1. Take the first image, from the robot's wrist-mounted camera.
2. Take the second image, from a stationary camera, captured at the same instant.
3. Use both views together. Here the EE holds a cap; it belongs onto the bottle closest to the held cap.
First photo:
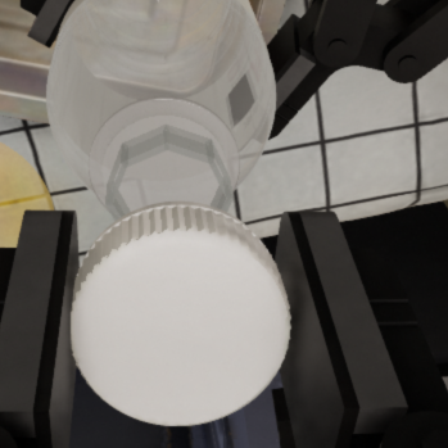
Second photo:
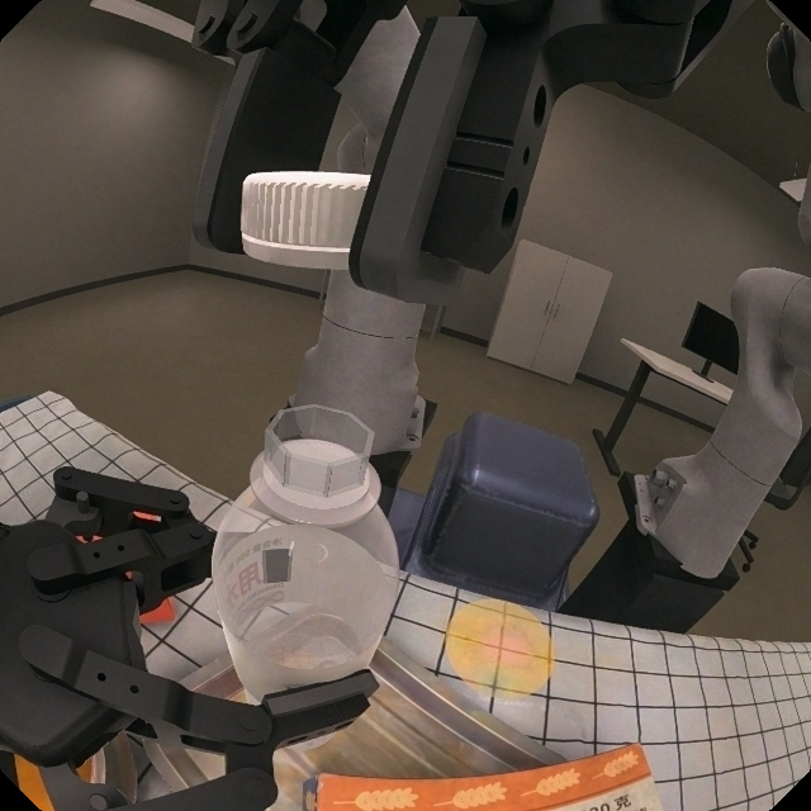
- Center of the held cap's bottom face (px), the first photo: (177, 295)
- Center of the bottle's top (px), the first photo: (170, 200)
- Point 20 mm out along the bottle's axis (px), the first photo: (173, 258)
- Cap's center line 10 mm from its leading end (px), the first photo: (180, 328)
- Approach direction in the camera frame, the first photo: [-0.03, -0.51, 0.86]
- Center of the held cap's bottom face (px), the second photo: (331, 246)
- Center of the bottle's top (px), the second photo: (320, 431)
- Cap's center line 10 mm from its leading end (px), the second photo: (336, 187)
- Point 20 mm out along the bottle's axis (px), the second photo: (334, 345)
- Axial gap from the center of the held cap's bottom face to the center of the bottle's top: 39.1 mm
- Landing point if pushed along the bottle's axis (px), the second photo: (301, 443)
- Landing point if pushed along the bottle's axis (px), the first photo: (170, 170)
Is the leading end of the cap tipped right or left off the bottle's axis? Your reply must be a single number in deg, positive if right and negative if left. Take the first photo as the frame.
-1
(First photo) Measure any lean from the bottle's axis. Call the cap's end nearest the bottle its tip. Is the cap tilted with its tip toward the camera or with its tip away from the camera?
It's tilted 11° with its tip away from the camera.
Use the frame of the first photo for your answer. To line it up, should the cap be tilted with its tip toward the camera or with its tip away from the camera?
Tilt it 11° with its tip toward the camera.
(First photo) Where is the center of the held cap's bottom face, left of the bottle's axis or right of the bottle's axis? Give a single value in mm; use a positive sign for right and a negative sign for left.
0.3
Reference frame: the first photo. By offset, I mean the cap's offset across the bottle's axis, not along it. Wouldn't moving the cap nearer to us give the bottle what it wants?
No
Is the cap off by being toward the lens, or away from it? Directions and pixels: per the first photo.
Toward the lens, 6.5 mm.
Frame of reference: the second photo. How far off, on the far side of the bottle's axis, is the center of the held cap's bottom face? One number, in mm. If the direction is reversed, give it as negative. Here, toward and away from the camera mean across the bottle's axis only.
-5.3
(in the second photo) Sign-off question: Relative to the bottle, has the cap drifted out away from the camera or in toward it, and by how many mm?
In toward the camera, 5.3 mm
